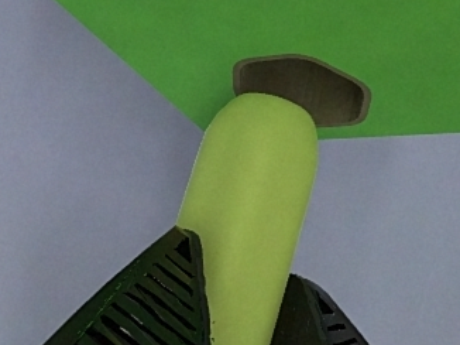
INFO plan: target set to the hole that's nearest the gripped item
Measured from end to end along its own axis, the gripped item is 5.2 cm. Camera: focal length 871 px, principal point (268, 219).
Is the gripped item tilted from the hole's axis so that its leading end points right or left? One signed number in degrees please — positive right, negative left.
3.3
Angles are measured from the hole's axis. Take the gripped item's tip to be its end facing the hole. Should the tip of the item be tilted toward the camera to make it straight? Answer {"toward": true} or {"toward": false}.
{"toward": false}
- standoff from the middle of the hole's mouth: 5.2 mm
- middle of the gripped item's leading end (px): (274, 109)
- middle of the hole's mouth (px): (300, 93)
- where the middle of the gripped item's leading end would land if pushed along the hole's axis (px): (280, 82)
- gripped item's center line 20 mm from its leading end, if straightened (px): (249, 218)
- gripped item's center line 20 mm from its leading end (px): (241, 219)
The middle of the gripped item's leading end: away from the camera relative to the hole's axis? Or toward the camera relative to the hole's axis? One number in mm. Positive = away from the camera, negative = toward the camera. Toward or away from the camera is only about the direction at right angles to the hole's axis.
-2.3
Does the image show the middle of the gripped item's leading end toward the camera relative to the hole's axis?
yes
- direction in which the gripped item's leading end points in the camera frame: [0.27, -0.93, 0.24]
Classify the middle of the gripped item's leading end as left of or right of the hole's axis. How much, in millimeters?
left, 3.8 mm
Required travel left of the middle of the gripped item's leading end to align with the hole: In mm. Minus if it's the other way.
-3.8
